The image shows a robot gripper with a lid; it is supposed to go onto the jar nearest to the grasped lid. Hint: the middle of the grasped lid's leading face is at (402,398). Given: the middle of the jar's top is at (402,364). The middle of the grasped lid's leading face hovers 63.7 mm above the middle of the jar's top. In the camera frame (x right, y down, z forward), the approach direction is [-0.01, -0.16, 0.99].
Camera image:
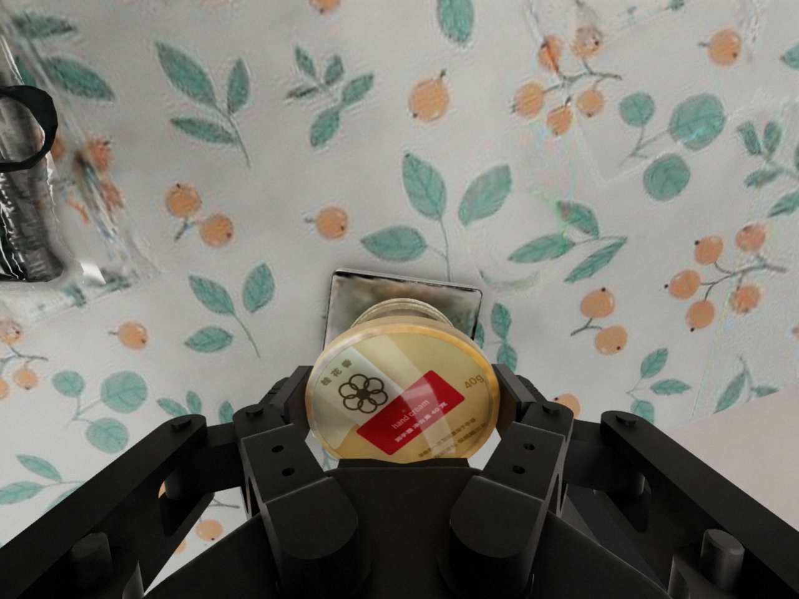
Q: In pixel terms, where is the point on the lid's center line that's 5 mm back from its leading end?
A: (402,407)
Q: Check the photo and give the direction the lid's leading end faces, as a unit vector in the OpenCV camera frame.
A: [0.00, -0.41, 0.91]
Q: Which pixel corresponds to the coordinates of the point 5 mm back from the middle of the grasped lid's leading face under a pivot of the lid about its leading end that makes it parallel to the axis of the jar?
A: (402,404)
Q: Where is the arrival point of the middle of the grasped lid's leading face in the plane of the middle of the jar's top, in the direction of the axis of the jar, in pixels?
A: (401,349)
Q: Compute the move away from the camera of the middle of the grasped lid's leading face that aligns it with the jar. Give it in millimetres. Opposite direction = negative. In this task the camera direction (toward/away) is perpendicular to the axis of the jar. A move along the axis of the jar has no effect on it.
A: 9.1
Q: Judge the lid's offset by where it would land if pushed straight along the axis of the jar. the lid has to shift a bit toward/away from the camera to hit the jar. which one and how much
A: away, 9.1 mm
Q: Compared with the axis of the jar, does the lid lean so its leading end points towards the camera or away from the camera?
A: Towards
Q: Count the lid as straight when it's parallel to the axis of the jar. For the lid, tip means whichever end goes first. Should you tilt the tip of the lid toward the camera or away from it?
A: away
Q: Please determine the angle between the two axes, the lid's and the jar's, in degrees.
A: 15 degrees
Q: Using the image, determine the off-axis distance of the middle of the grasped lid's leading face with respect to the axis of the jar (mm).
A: 9.1 mm
